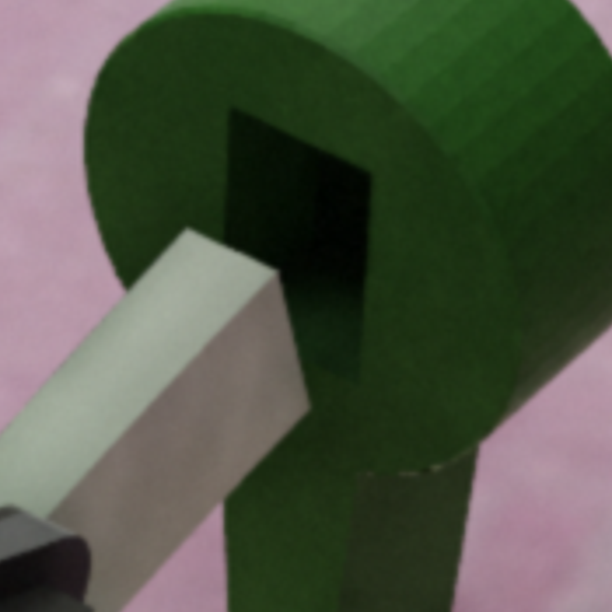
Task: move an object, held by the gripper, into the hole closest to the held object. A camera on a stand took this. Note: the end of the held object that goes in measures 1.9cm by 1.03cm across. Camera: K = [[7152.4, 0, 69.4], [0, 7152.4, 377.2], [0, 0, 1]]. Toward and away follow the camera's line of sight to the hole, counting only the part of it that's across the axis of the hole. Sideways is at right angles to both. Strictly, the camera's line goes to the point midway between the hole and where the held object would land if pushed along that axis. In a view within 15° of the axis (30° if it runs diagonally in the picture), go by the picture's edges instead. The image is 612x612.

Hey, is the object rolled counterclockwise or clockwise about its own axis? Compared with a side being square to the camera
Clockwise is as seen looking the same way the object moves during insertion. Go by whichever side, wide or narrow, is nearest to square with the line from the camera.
Counterclockwise

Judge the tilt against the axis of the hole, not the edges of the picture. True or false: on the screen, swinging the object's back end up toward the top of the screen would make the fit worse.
False

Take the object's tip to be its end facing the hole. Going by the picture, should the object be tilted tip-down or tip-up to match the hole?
tip-down

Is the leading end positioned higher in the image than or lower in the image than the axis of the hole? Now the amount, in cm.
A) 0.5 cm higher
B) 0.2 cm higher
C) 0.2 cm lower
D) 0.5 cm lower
C

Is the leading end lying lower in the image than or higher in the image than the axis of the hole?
Lower

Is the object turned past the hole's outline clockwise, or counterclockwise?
counterclockwise

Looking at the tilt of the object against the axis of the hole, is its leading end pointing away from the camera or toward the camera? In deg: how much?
13° toward

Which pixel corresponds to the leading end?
x=248, y=318

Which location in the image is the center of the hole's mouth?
x=294, y=246

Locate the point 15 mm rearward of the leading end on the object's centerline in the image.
x=146, y=439

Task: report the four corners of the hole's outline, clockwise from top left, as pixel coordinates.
x=229, y=105, x=371, y=173, x=359, y=386, x=220, y=317

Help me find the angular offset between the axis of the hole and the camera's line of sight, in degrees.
50

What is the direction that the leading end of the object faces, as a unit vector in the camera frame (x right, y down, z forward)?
[0.59, -0.69, 0.42]

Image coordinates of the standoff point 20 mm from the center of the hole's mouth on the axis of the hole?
x=157, y=362

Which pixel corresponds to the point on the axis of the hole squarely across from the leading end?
x=234, y=297

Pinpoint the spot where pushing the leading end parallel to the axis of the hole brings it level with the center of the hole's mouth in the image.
x=308, y=268
